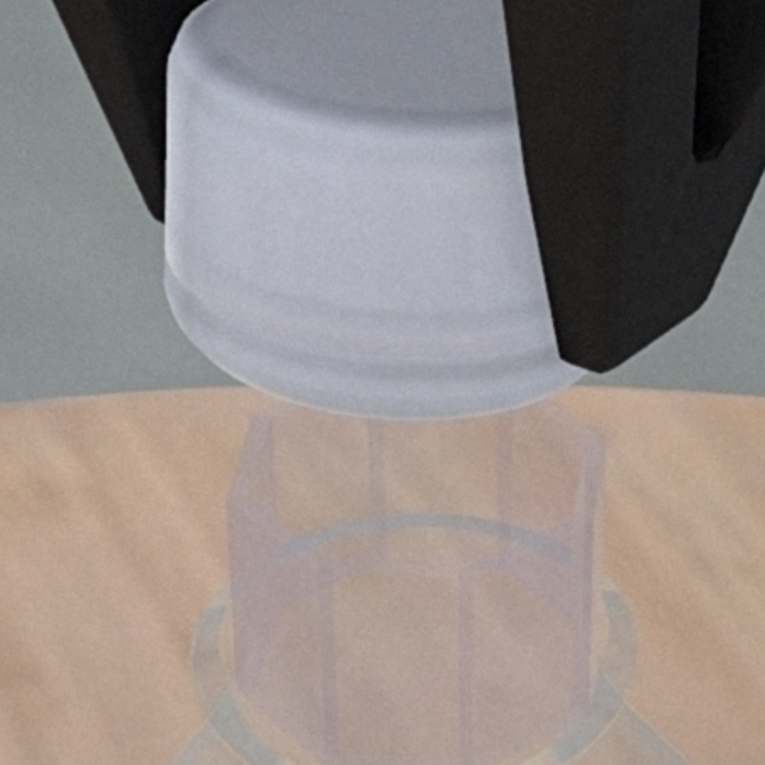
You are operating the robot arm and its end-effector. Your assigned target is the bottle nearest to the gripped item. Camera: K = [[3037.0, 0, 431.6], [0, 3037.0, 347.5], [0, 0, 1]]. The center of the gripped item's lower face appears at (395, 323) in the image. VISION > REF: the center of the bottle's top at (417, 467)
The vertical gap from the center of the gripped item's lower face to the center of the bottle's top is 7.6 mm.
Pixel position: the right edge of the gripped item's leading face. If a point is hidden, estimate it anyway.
(617, 334)

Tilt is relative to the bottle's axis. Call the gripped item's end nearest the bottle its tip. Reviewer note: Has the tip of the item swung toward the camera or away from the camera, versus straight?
The tip has swung 5° toward the camera.

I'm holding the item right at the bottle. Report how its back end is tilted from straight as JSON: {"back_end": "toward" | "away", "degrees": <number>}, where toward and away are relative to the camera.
{"back_end": "away", "degrees": 5}

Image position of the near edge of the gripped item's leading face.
(398, 430)

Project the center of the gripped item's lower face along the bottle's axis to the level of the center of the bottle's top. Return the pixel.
(397, 413)

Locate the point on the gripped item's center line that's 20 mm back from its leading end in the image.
(411, 57)

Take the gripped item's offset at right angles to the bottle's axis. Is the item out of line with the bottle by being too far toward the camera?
No

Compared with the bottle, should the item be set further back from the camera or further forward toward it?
Further forward

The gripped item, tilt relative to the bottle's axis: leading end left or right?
left

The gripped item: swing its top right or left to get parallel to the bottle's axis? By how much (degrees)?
left, 4°

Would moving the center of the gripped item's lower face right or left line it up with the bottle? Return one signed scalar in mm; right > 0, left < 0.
1.4

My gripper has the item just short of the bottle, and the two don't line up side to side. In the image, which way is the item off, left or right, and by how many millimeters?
Left, 1.4 mm

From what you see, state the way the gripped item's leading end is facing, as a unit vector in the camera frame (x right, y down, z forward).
[-0.06, 0.89, 0.45]
